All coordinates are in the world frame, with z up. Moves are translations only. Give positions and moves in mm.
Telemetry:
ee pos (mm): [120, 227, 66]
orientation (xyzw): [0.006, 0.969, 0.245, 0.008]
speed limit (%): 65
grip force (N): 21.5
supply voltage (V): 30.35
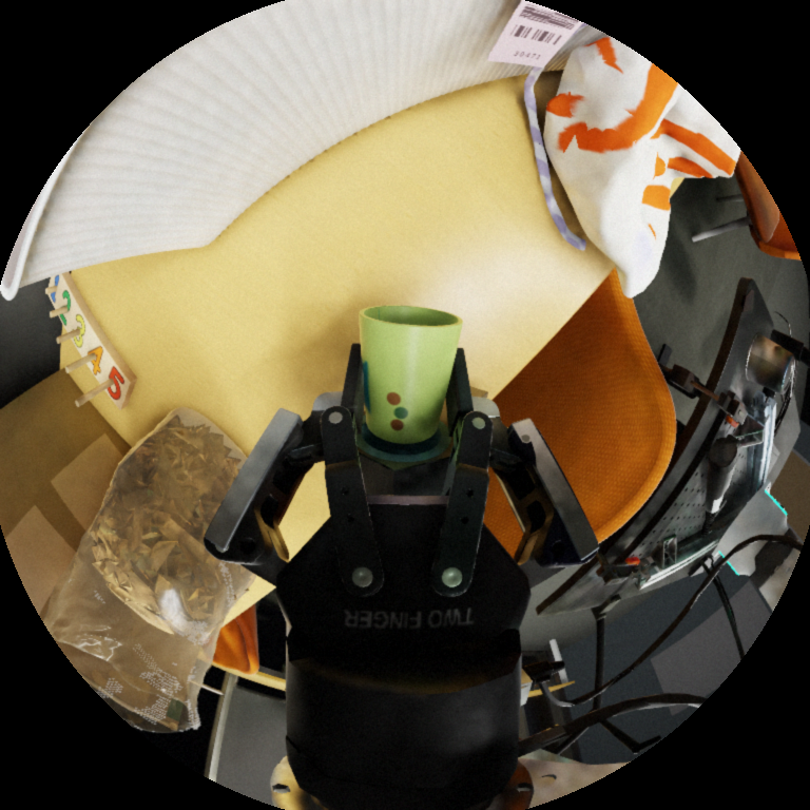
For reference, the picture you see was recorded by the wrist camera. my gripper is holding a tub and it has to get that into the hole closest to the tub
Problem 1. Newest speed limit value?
65%
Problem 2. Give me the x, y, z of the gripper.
[120, 227, 66]
